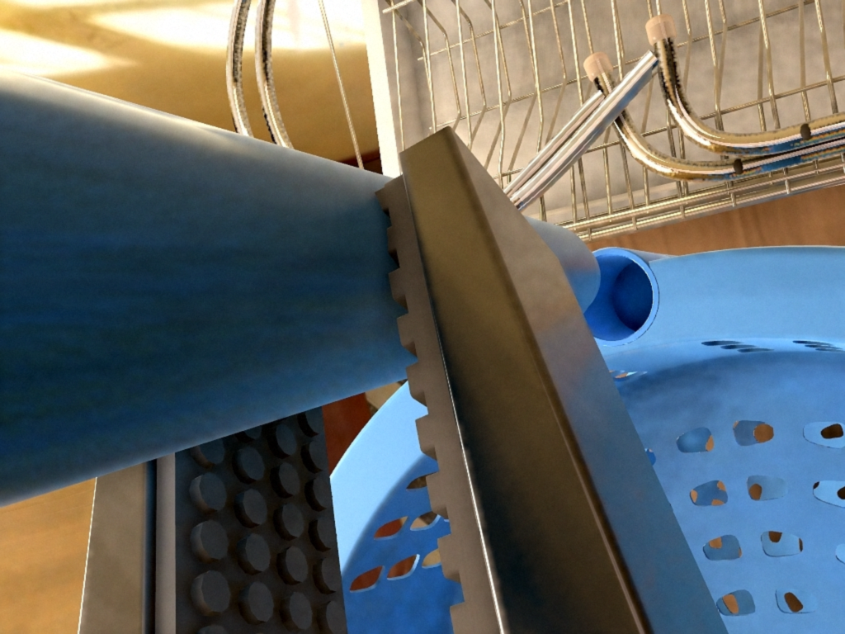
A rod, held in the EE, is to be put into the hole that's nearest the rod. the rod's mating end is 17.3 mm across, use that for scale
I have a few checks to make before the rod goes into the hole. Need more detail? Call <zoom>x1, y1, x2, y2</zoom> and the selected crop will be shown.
<zoom>480, 160, 700, 380</zoom>
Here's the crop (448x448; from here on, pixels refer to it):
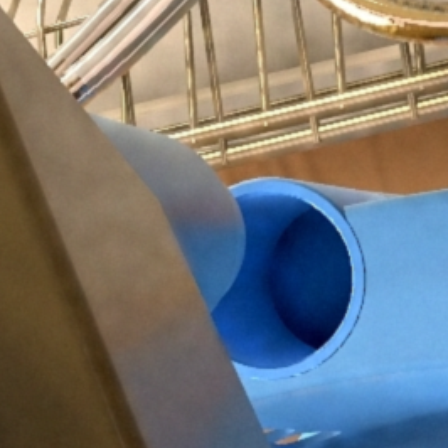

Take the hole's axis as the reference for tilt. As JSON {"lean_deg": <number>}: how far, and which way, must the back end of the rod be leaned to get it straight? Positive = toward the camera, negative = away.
{"lean_deg": -12.6}

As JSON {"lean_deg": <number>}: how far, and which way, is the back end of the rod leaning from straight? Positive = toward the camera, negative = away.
{"lean_deg": 12.6}

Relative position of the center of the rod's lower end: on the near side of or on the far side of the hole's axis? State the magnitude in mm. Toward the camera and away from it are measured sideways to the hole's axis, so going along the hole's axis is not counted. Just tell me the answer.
far side, 5 mm

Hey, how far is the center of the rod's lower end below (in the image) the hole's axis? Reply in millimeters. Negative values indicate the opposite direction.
-4

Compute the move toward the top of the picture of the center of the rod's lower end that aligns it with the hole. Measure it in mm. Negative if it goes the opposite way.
-4
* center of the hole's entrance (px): (266, 279)
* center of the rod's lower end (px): (164, 240)
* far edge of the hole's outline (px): (184, 279)
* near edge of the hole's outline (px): (352, 280)
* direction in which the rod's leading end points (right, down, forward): [0.36, -0.05, 0.93]
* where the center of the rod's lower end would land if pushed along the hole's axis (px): (224, 241)
